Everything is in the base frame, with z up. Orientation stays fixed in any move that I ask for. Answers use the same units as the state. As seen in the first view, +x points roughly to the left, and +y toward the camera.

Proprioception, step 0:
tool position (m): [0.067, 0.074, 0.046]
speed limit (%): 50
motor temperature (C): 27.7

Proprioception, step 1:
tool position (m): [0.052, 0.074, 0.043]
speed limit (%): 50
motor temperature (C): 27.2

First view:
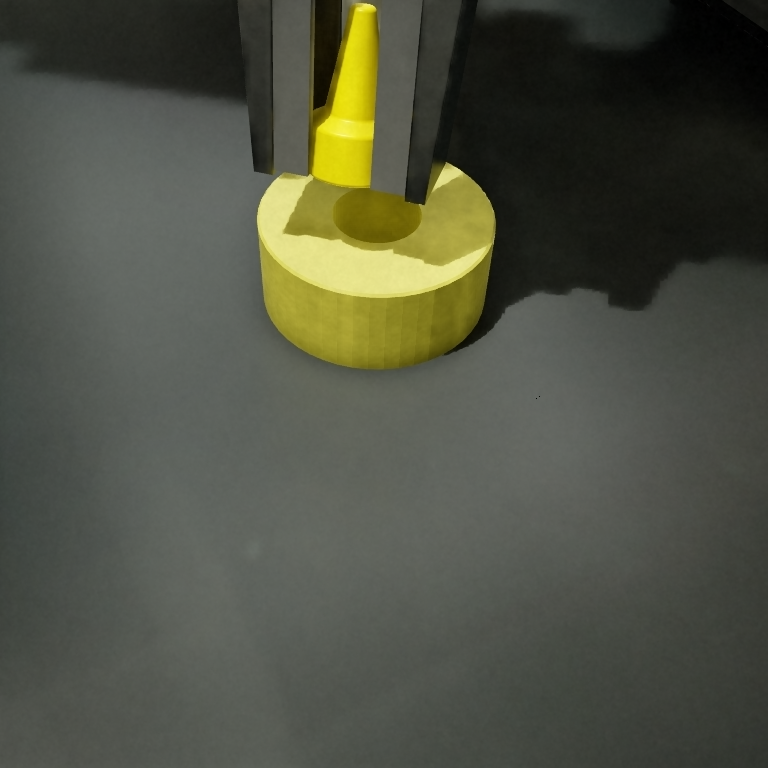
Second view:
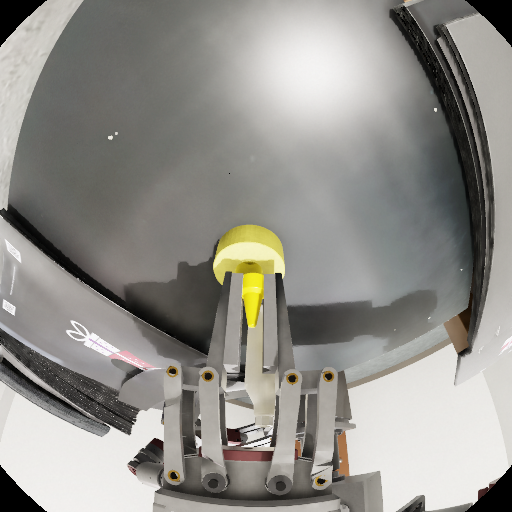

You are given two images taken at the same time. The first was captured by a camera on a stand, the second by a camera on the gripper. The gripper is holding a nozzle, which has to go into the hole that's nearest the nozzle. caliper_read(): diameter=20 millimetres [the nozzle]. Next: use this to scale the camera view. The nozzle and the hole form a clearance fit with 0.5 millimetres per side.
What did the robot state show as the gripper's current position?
[0.052, 0.074, 0.043]
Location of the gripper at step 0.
[0.067, 0.074, 0.046]
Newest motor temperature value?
27.2 C
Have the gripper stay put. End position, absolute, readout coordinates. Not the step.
[0.052, 0.074, 0.043]
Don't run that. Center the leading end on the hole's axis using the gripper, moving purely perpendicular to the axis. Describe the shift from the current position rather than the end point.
[-0.006, -0.006, 0.000]
